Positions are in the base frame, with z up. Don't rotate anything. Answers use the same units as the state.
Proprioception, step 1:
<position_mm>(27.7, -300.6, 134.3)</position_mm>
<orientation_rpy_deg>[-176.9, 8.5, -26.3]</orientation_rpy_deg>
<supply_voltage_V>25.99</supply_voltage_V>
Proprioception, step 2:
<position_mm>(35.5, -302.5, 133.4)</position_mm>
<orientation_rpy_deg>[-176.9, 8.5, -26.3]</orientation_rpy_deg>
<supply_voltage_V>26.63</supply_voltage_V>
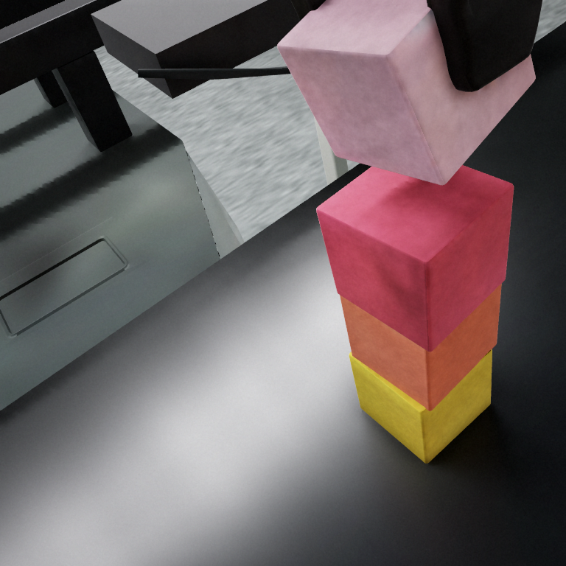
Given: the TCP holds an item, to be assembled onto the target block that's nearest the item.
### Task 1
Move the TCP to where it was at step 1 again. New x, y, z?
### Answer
(27.7, -300.6, 134.3)
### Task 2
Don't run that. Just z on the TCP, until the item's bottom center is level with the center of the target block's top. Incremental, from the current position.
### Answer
(0.0, 0.0, -18.3)
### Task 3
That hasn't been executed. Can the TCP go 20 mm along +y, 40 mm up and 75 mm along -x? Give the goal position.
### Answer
(-39.5, -282.5, 173.4)
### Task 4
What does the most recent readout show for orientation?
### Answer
[-176.9, 8.5, -26.3]
